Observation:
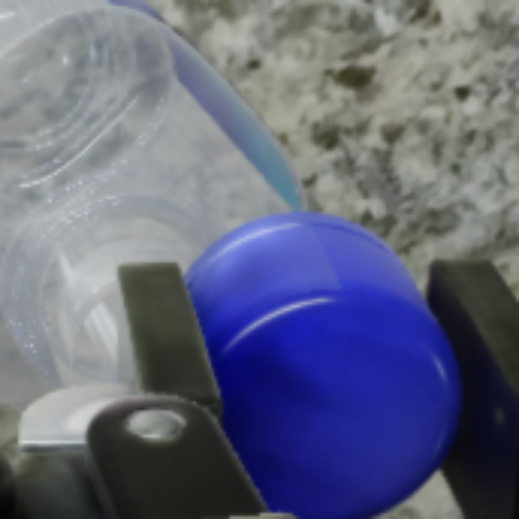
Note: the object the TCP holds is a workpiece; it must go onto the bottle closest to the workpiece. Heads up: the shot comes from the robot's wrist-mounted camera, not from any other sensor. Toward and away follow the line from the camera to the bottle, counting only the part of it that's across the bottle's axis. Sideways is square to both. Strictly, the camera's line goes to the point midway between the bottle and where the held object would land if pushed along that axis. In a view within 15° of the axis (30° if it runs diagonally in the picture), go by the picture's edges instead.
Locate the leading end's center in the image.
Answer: (291, 330)
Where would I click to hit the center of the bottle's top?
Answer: (154, 356)
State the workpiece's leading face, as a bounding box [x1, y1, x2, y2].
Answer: [164, 211, 418, 442]
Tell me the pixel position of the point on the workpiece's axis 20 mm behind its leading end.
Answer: (323, 407)
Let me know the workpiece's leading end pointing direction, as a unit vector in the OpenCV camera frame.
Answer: [-0.04, -0.39, 0.92]
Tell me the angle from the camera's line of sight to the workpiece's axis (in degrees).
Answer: 26 degrees
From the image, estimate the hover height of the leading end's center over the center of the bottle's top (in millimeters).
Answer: 14 mm
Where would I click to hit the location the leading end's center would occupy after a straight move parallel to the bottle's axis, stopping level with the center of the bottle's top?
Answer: (261, 288)
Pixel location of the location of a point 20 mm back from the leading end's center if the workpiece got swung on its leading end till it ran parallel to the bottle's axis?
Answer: (342, 401)
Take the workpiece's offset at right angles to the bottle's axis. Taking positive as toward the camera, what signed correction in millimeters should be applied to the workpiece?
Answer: -1 mm
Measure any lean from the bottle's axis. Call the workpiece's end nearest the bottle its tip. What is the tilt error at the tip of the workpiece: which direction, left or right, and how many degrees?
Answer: Right, 6°
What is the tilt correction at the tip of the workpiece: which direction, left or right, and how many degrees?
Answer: Left, 6°
